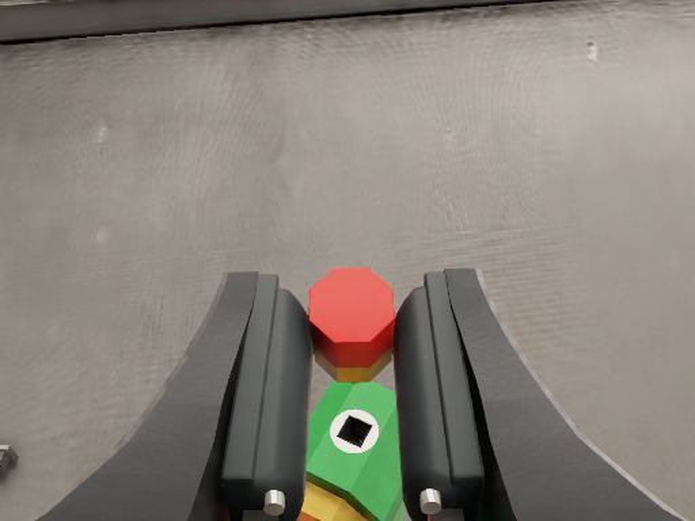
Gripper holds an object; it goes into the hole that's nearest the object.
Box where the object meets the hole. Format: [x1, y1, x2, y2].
[250, 261, 510, 521]
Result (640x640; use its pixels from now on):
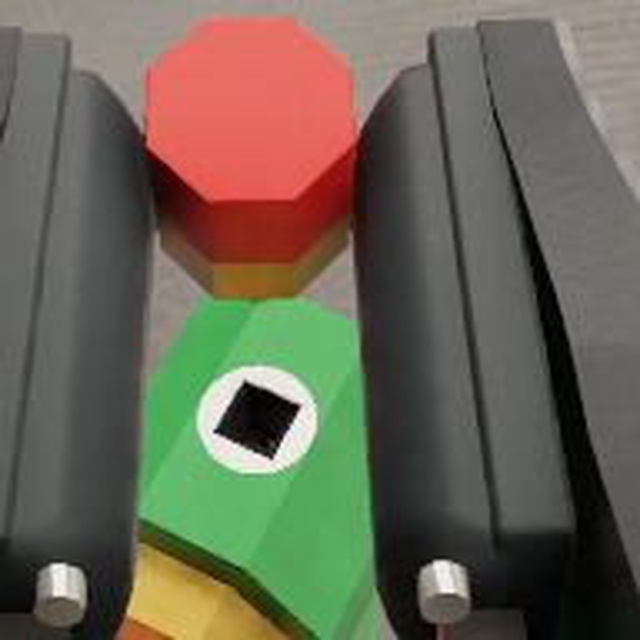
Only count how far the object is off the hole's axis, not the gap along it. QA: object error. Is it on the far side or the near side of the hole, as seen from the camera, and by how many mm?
Near side, 2.6 mm
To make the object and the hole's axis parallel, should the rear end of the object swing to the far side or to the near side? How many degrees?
12° to the far side
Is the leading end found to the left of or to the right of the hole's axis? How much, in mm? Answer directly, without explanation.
0.8 mm right
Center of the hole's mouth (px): [257, 418]
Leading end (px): [257, 285]
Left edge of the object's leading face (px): [233, 286]
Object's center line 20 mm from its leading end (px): [253, 198]
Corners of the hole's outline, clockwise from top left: [245, 382], [298, 406], [270, 456], [216, 430]
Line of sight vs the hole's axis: 29°
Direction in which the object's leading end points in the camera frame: [0.02, 0.52, 0.86]
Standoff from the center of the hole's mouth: 30.1 mm
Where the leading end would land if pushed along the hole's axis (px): [265, 439]
